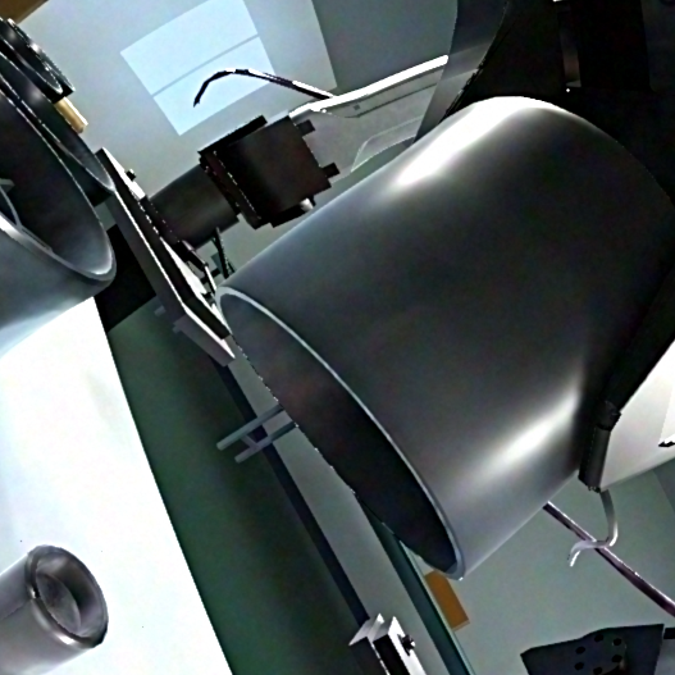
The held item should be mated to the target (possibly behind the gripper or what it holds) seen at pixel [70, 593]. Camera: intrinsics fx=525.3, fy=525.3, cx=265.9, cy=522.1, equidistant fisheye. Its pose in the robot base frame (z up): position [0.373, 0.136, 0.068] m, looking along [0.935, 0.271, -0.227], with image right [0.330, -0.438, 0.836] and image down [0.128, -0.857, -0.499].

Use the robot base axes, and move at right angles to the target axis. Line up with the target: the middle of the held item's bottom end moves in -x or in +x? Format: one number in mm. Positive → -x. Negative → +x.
+7.1
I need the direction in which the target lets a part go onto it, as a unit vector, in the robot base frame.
[0.00, 0.00, -1.00]
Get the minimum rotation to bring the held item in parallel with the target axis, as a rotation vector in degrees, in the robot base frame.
[12, -7, 0]
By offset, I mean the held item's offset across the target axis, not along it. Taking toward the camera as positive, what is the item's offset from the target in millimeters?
-7.1 mm
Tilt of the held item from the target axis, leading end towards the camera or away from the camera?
Towards
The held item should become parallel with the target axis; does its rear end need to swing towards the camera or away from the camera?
Towards
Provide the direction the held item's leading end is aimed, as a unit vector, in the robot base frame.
[-0.13, -0.20, -0.97]
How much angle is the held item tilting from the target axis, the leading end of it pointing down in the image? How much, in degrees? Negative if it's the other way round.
+8
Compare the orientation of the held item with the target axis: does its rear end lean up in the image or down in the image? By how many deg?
Up, 8°
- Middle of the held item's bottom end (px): (334, 437)
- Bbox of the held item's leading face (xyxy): [213, 286, 463, 580]
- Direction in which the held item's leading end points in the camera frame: [-0.76, 0.64, 0.05]
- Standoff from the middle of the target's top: 44.6 mm
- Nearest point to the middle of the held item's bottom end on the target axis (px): (327, 431)
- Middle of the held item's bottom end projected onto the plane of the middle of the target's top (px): (95, 586)
